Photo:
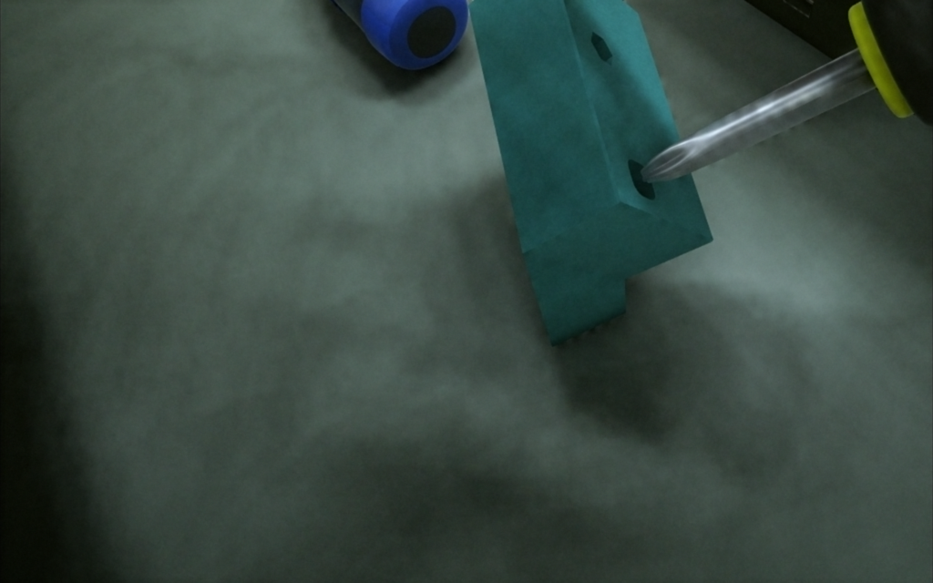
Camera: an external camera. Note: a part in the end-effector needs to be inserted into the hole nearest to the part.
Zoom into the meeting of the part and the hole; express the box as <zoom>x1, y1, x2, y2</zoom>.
<zoom>570, 30, 820, 280</zoom>
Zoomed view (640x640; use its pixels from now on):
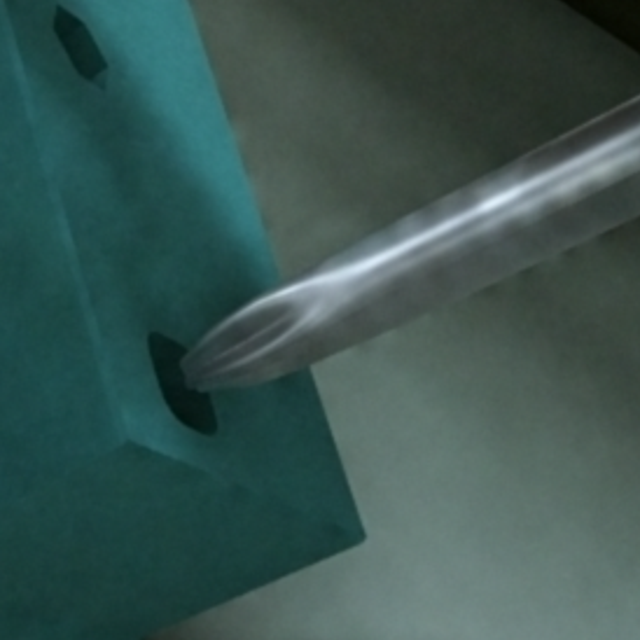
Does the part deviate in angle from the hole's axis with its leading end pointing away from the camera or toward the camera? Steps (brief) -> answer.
Leading end at (190, 376)
20 mm back along its center line: (473, 235)
If it were straight, that would be at (471, 224)
The difference has a component of 3.4 px toward the camera
At about 3.7 px/mm, that's 3.4 / 3.7 = 0.9 mm
Its back end leans asin(0.9 / 20) = 3° that way, so its leading end points away from the camera
Answer: away
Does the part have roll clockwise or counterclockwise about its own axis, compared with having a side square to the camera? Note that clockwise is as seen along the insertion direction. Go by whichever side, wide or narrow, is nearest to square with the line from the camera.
clockwise
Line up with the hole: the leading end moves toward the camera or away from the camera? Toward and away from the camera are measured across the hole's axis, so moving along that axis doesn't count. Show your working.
Leading end at (190, 376), hole at (182, 383)
Gap along the axis ≈ 1.9 mm
Pushed straight in, it lands at (167, 389)
Its miss has a component of 16.4 px toward the camera
Scale that way ≈ 5.46 px/mm
Offset = 16.4 / 5.46 = 3.0 mm
Answer: away
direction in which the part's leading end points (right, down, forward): [-0.68, 0.31, 0.67]
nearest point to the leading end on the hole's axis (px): (205, 371)
